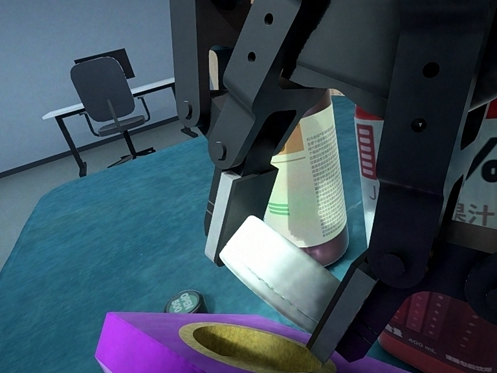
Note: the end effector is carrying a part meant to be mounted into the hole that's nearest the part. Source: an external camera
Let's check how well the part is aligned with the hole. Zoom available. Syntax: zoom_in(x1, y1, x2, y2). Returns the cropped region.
zoom_in(140, 143, 370, 373)
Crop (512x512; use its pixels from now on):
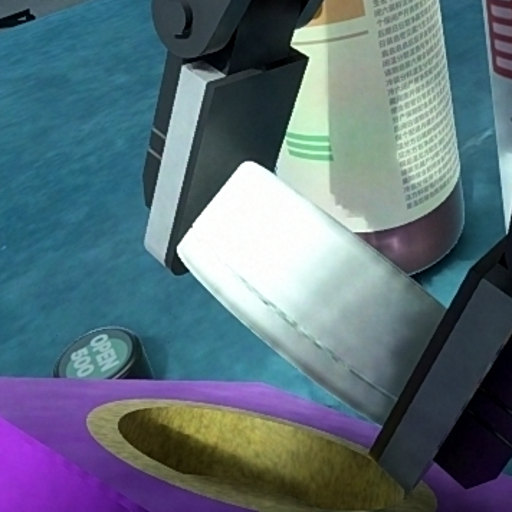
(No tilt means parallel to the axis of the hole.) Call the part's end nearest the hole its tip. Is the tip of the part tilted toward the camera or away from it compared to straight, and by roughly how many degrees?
Away from the camera, 2°
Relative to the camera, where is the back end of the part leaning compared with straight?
Toward the camera
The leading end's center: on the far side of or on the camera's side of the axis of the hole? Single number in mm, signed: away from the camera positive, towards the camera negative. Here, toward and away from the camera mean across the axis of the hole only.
0.0
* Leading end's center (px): (281, 332)
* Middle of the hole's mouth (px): (259, 450)
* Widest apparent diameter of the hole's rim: 294 px
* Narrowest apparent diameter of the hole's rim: 77 px
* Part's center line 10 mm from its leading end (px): (321, 278)
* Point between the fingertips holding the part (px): (308, 306)
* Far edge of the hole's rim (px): (264, 420)
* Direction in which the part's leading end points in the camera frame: [-0.61, 0.78, -0.10]
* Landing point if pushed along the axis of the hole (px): (259, 450)
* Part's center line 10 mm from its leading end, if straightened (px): (294, 265)
